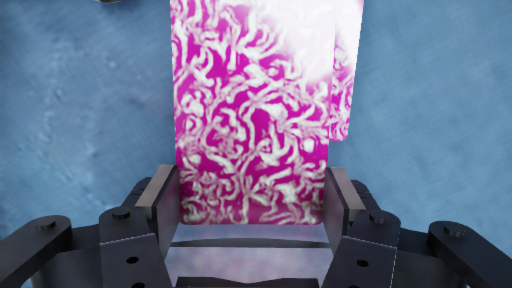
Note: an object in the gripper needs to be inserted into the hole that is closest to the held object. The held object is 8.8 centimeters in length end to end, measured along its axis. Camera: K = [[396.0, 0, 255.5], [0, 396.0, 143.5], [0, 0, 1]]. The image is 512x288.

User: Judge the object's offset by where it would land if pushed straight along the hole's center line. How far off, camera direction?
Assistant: 4.4 mm too far from the camera.
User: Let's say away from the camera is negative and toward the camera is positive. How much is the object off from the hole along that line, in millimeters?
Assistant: -4.4 mm
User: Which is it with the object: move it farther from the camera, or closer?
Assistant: Move it closer to the camera, 4.4 mm.
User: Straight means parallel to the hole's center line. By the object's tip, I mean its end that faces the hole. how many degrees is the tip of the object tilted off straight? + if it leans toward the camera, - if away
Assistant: +6°
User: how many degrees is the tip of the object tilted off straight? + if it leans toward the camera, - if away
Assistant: +6°
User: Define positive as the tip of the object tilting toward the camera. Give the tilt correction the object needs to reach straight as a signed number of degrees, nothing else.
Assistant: -6
